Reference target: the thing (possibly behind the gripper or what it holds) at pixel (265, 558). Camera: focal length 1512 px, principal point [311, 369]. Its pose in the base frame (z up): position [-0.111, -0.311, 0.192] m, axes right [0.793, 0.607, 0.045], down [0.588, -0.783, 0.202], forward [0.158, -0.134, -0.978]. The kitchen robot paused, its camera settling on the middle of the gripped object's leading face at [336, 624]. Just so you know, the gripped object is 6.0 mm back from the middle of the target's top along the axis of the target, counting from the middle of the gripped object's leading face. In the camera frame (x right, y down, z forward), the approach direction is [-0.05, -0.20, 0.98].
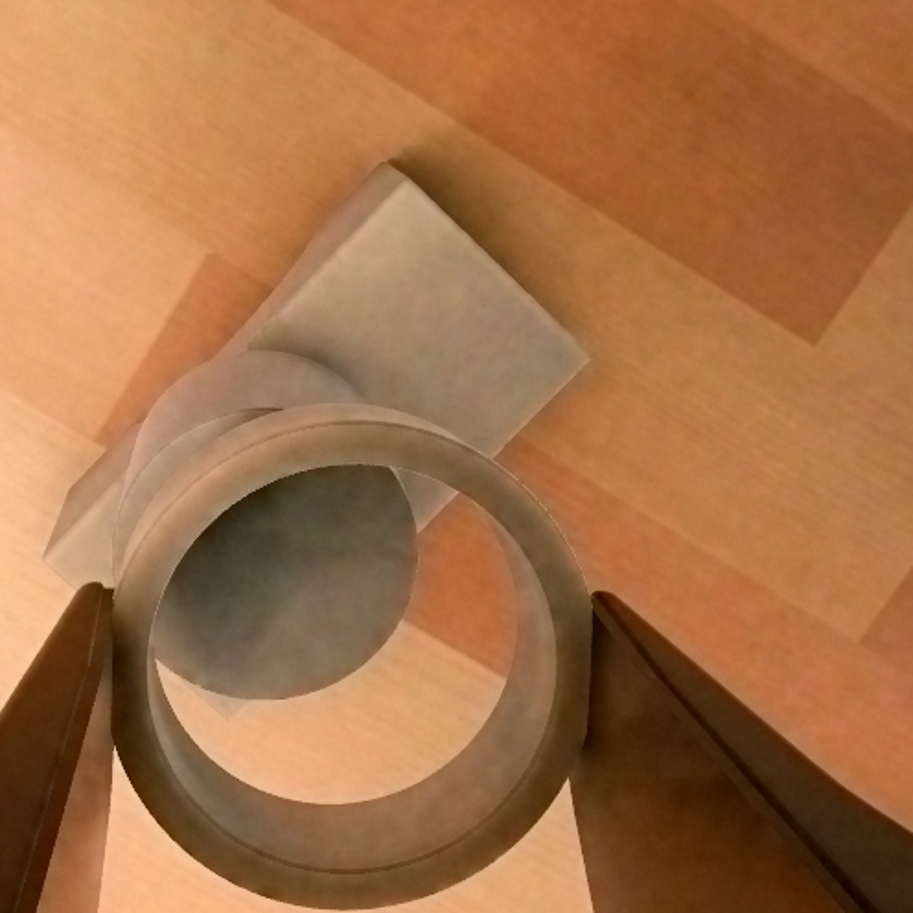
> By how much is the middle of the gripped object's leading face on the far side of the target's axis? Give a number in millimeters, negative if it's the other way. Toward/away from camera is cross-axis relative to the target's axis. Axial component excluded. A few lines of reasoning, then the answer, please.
Leading end at [336, 624], target at [265, 558]
Gap along the axis ≈ 6.0 mm
Pushed straight on, it lands at [332, 600]
Its miss has a component of 50.1 px to the far side
Scale that way ≈ 10.16 px/mm
Offset = 50.1 / 10.16 = 4.9 mm
Final answer: 4.9
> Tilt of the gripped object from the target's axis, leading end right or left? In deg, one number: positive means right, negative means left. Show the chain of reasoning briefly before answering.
Leading end at [336, 624]
10 mm back along its center line: [347, 652]
If it were straight, that would be at [343, 668]
The difference has a component of 5.6 px right
At about 11.96 px/mm, that's 5.6 / 11.96 = 0.5 mm
Its tail end leans asin(0.5 / 10) = 3° that way, so its leading end points left
Final answer: -3
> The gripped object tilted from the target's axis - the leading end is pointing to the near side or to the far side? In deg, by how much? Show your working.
If it were straight, the gripped object would be seen about 22° from end-on
It's seen about 15° from end-on
Its tail end leans 22 - 15 = 7° to the near side, so its leading end points to the far side
Final answer: far side, 7°
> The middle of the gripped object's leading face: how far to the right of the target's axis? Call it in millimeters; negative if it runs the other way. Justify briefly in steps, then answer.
Leading end at [336, 624], target at [265, 558]
Gap along the axis ≈ 6.0 mm
Pushed straight on, it lands at [332, 600]
Its miss has a component of 61.6 px right
Scale that way ≈ 10.69 px/mm
Offset = 61.6 / 10.69 = 5.8 mm
Final answer: 5.8
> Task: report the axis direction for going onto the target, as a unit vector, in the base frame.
[0.00, 0.00, -1.00]
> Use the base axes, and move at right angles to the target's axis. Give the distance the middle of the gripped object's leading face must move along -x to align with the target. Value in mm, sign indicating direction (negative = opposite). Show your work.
Move right ≈ -5.8 mm, along [0.73, 0.69, 0.00]
Move to the far side ≈ -4.9 mm, along [0.69, -0.73, 0.00]
x: -5.8 × 0.73 + -4.9 × 0.69 = -7.6 mm
Final answer: 7.6
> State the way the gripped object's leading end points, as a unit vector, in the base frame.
[0.05, -0.13, -0.99]
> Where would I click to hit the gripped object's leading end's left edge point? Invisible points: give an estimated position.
[113, 652]
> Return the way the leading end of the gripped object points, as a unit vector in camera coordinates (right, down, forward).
[-0.08, -0.07, 0.99]
